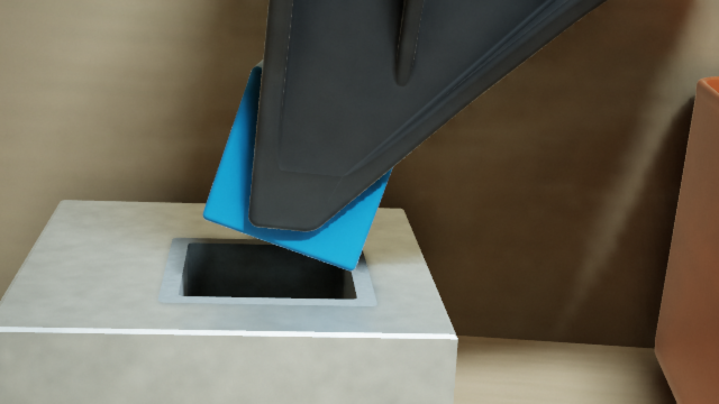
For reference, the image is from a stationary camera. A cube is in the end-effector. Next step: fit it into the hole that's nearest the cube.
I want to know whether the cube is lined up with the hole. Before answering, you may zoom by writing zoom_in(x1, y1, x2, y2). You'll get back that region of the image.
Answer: zoom_in(150, 30, 520, 400)
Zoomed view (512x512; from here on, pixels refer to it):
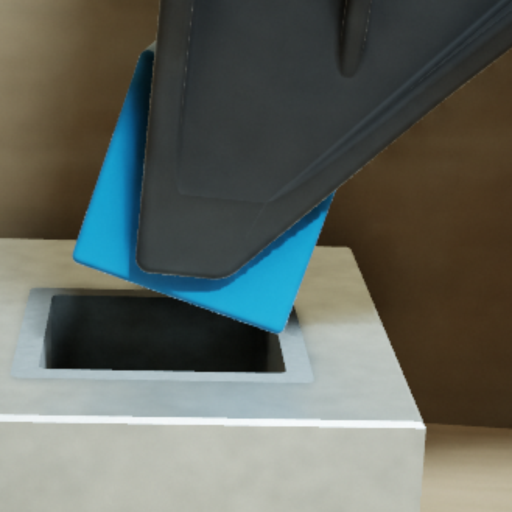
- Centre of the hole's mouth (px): (162, 331)
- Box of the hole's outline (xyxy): [38, 294, 286, 373]
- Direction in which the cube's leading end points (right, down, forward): [-0.34, 0.92, 0.21]
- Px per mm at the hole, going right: 7.2
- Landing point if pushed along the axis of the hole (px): (184, 330)

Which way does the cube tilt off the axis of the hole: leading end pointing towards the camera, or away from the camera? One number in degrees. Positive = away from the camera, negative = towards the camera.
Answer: -1

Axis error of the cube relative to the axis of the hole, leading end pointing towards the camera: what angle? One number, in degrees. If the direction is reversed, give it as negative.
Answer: 1

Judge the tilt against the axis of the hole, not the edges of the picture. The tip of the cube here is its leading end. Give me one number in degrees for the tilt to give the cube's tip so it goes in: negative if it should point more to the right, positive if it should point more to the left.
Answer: -17°

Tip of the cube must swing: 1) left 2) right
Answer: 2

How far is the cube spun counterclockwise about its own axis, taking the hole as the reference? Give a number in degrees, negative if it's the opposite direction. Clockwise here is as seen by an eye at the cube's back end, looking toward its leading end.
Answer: -7
